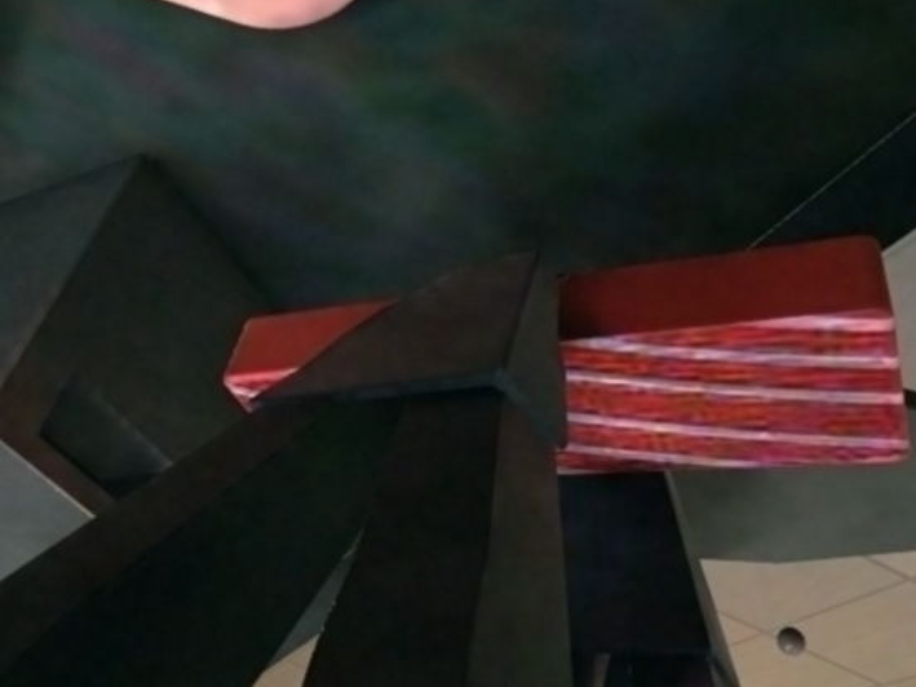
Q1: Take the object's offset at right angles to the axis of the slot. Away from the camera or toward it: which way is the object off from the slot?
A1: away
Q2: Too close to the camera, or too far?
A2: Too far.
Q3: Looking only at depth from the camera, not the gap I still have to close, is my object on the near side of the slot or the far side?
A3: It's on the far side.
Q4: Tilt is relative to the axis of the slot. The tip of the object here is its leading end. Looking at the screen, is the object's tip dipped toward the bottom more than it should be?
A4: No
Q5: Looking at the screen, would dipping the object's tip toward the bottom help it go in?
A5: Yes
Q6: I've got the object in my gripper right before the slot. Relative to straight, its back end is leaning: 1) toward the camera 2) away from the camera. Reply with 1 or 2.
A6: 2
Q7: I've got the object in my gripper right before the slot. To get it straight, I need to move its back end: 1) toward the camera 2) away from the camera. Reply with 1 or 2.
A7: 1
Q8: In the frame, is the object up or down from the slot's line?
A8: It's up from the line in the frame.
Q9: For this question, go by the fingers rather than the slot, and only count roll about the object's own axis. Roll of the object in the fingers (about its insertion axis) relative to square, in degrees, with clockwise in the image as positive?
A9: -2°
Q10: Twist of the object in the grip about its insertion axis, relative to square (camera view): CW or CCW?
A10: CCW
